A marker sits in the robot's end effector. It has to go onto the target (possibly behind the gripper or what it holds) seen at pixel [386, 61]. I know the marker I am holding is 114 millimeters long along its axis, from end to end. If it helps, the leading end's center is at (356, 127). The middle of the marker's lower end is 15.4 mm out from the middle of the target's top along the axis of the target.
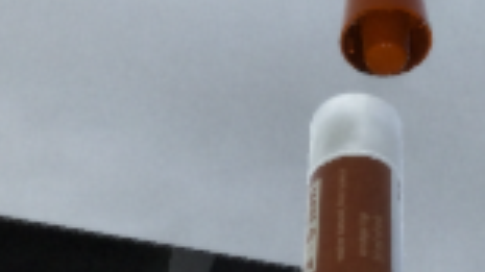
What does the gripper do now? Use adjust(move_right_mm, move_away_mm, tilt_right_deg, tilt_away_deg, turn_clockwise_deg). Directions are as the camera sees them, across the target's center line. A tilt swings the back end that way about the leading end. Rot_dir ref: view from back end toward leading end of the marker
adjust(6.4, -2.1, 1, 6, 0)

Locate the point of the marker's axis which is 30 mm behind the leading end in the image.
(354, 241)

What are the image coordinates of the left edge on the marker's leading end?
(311, 128)

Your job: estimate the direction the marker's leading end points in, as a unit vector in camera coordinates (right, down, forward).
[0.02, -0.81, 0.59]

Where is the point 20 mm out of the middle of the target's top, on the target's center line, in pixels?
(389, 136)

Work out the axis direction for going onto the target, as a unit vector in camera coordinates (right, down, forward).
[0.00, -0.87, 0.50]

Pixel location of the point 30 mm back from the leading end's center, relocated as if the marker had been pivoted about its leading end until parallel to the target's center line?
(358, 253)

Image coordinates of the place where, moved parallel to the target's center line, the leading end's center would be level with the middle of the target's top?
(355, 70)
